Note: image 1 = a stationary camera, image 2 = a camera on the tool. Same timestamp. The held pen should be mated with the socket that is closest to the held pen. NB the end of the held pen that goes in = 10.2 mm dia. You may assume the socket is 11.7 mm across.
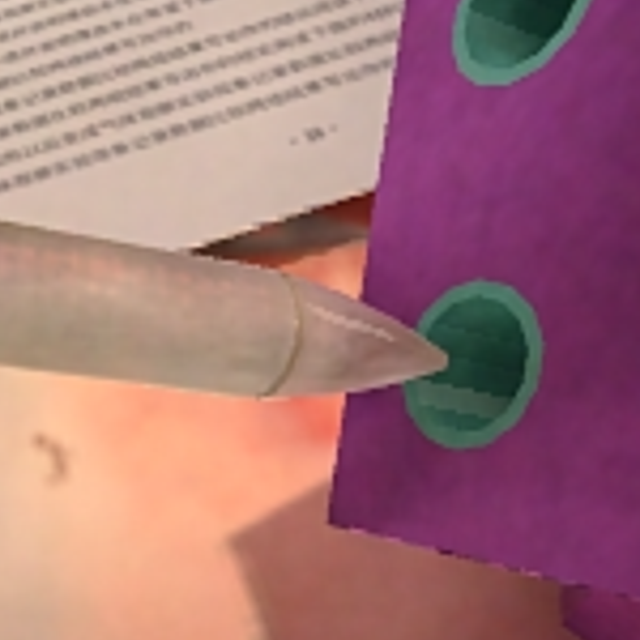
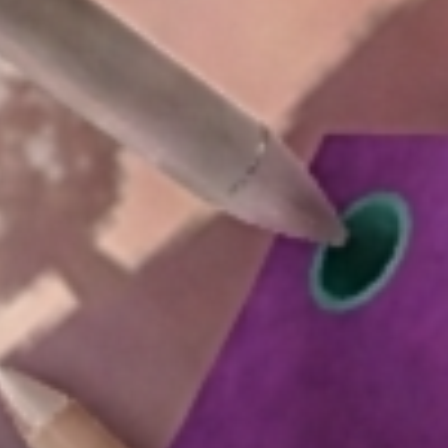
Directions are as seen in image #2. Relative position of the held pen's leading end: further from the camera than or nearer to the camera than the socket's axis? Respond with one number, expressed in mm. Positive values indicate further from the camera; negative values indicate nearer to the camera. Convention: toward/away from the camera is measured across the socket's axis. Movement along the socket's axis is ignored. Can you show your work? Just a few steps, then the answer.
Image #2: leading end at [343, 239], socket at [359, 250]
Image #1: leading end at [442, 361], socket at [467, 364]
Let g be the gap along the axis, d the offset away from image #2's camera, and s the offset downward in image #2
s ≈ -0.1 mm
In image #2 it looks 2.2 mm out along the axis: 0.8 g + 0.61 d = 2.2
In image #1 it looks 0.2 mm across the axis (down is positive): 0.99 d + 0.12 s = 0.2
Solving: g = 2.6 mm, d = 0.2 mm
Answer: 0.2

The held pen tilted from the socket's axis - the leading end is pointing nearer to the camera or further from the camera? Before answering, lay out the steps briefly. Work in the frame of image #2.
If it were straight, the held pen would be seen about 53° from end-on
It's seen about 57° from end-on
Its rear end leans 57 - 53 = 4° further from the camera, so its leading end points nearer to the camera
Answer: Nearer

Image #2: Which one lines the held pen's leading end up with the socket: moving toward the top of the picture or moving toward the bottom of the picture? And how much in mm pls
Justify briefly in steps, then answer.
Leading end at [343, 239], socket at [359, 250]
Gap along the axis ≈ 2.6 mm
Pushed straight in, it lands at [358, 249]
Its miss has a component of 0.5 px toward the top of the picture
Scale that way ≈ 9.46 px/mm
Offset = 0.5 / 9.46 = 0.1 mm
Answer: 0.1 mm down

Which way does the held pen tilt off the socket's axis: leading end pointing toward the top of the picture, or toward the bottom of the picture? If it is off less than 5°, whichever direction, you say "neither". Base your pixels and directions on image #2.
neither
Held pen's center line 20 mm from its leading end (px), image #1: [234, 329]
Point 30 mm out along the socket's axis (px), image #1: [160, 294]
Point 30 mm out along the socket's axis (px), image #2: [167, 125]
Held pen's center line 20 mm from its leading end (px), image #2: [215, 149]
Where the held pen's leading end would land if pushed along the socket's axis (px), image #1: [465, 366]

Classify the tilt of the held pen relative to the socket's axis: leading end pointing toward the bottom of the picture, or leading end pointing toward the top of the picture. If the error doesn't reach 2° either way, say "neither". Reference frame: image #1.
Up

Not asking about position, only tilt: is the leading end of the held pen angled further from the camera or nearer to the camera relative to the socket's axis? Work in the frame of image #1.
Nearer

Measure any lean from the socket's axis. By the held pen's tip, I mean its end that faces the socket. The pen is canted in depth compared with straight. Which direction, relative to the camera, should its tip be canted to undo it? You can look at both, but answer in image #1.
Away from the camera
